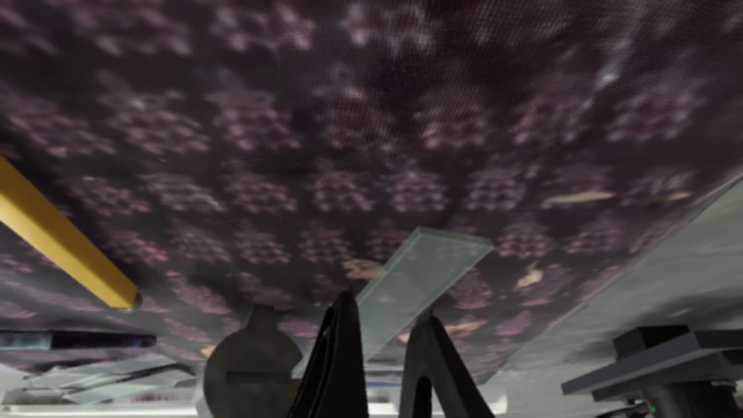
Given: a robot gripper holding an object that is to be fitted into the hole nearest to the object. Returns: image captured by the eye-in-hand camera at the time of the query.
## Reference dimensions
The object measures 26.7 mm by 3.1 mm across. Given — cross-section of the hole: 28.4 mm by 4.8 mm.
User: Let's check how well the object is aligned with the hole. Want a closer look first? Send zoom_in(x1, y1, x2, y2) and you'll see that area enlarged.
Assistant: zoom_in(170, 138, 450, 418)
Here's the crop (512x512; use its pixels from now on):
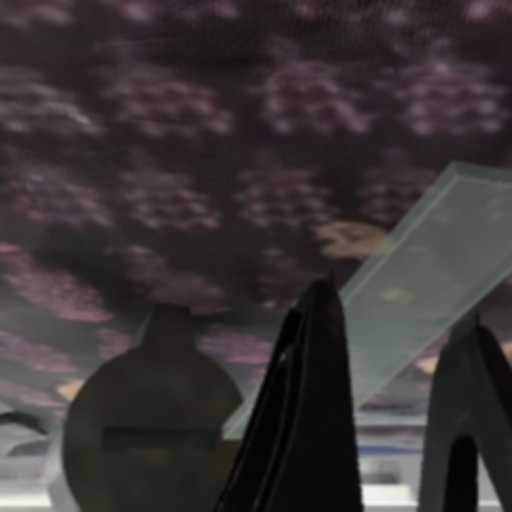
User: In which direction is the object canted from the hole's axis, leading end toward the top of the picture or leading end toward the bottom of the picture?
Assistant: down
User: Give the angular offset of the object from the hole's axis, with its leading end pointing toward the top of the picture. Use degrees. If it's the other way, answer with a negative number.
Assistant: -11
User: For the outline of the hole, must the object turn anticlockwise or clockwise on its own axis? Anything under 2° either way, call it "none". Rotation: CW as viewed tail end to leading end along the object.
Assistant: clockwise
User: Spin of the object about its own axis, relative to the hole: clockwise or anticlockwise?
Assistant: anticlockwise
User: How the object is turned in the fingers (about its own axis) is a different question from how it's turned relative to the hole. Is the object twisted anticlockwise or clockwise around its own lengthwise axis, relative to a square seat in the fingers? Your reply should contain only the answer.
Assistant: anticlockwise
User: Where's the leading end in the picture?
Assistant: (275,432)
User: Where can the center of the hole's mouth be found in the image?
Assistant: (161,438)
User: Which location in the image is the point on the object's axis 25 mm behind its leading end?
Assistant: (317,389)
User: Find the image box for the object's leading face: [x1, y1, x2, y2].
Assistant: [222, 425, 325, 439]
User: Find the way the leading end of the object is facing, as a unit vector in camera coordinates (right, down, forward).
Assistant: [-0.45, 0.63, 0.63]
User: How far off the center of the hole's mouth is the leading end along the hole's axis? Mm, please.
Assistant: Hard to tell when looking along the axis: roughly 12 to 34 mm. A look from the side would help.
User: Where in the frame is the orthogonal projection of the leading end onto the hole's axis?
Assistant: (178,424)
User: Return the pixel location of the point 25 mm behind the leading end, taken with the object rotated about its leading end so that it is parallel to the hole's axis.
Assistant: (314,410)
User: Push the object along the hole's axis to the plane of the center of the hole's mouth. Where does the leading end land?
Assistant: (251,445)
